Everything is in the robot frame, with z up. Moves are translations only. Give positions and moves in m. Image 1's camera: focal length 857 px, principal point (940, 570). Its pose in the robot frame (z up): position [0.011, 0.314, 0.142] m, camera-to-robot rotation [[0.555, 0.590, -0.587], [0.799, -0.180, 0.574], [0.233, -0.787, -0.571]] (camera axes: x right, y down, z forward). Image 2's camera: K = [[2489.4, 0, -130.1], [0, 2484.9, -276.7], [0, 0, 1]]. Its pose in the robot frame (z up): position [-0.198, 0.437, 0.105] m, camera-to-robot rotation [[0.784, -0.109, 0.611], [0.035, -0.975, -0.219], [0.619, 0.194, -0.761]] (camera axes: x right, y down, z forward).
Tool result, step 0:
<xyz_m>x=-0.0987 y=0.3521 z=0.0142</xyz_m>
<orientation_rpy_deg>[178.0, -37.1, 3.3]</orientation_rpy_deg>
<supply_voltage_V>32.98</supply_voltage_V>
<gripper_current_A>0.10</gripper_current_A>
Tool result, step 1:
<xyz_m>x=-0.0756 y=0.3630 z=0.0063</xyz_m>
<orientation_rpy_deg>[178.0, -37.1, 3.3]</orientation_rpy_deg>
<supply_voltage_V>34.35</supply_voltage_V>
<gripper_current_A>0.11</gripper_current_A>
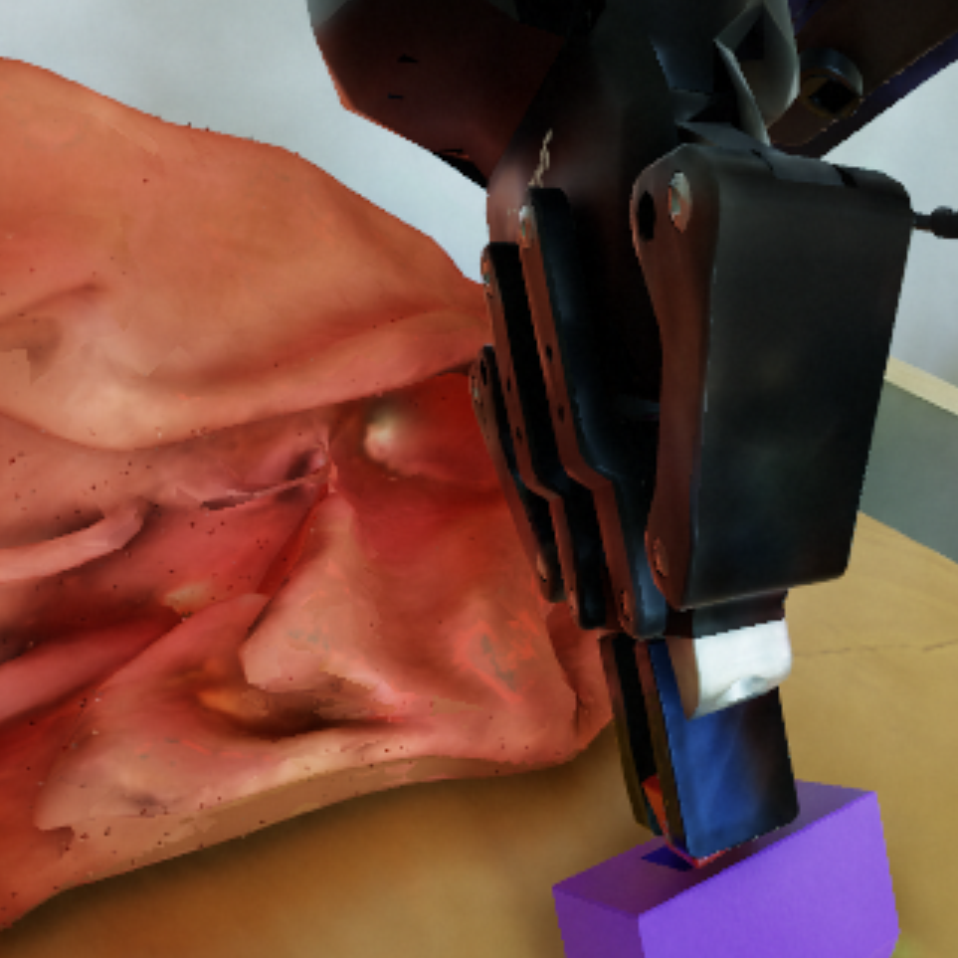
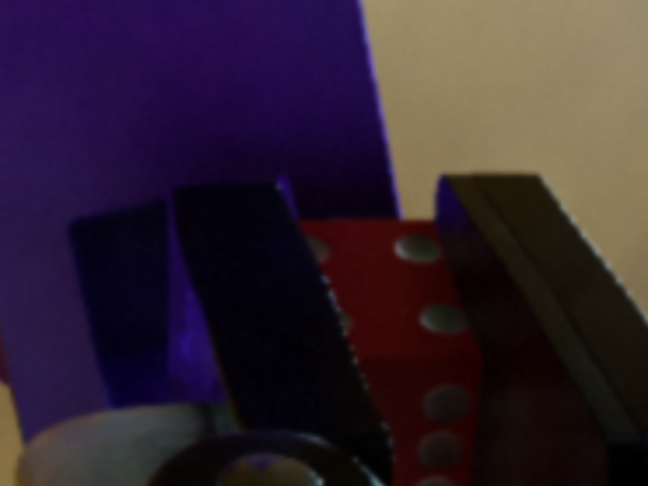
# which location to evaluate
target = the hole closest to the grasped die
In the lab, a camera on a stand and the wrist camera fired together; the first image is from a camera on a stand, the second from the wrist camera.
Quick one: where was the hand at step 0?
x=-0.0987 y=0.3521 z=0.0142
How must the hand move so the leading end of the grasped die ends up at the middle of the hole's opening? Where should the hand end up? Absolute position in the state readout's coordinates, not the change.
x=-0.0803 y=0.3614 z=-0.0020
